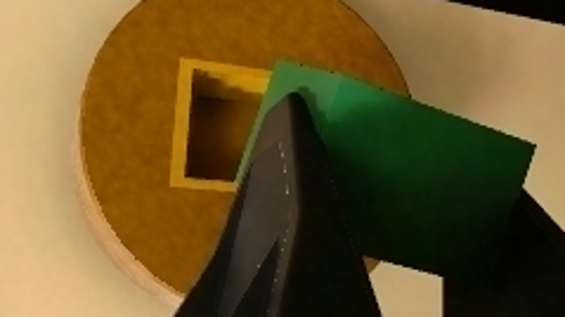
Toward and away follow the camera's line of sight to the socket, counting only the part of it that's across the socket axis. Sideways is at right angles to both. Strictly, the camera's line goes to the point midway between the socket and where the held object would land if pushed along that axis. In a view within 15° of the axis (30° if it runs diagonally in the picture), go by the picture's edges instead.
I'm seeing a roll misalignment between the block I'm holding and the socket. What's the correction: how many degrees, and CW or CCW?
11° CCW
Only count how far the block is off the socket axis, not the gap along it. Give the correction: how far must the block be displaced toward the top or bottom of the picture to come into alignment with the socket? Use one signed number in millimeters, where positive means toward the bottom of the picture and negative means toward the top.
-11.6 mm
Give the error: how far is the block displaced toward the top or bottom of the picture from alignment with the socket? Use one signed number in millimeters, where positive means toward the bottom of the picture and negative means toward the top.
+11.6 mm
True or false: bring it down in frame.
False
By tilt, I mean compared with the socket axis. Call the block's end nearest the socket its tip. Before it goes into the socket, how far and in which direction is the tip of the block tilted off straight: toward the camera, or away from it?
14° away from the camera
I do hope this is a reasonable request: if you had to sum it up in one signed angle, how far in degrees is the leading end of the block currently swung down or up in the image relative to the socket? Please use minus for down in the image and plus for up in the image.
+17°
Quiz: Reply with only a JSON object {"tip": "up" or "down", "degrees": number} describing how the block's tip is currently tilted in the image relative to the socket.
{"tip": "up", "degrees": 17}
